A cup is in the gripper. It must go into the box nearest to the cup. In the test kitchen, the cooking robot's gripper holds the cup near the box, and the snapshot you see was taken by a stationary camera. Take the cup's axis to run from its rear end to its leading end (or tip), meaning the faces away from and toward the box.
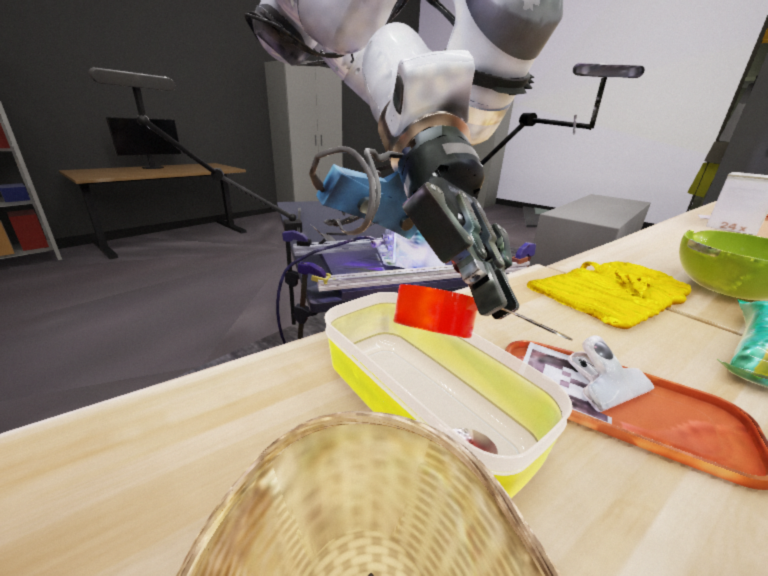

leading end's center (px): x=431, y=330
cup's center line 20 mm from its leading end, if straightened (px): x=433, y=311

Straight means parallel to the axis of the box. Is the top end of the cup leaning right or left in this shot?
Right.

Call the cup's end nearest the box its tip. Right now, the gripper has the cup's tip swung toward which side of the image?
Left

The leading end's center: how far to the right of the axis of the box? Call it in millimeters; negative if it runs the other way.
0.4
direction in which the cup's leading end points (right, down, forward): [-0.20, 0.98, -0.07]
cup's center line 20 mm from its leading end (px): x=435, y=308
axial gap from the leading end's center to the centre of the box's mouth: 20.0 mm
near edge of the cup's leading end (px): x=432, y=332
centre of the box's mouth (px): x=428, y=348
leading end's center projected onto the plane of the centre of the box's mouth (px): x=429, y=348

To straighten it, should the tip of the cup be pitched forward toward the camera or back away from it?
The tip should be pitched back away from the camera.

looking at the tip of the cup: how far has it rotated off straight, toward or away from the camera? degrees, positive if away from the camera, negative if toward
-30.2°
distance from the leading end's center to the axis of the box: 0.4 mm
